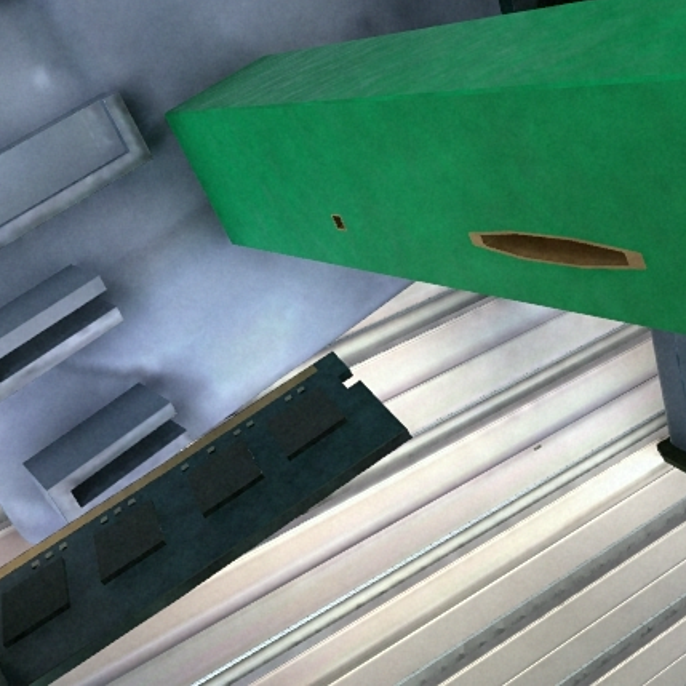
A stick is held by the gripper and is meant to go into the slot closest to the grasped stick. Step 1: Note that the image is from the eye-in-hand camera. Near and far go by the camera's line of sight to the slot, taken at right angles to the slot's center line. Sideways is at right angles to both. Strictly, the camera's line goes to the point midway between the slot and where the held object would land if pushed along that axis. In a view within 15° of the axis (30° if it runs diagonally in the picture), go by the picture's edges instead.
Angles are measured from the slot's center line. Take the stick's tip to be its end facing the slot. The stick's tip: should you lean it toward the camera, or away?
away
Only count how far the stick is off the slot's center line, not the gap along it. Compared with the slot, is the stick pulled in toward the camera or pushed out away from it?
Pulled in
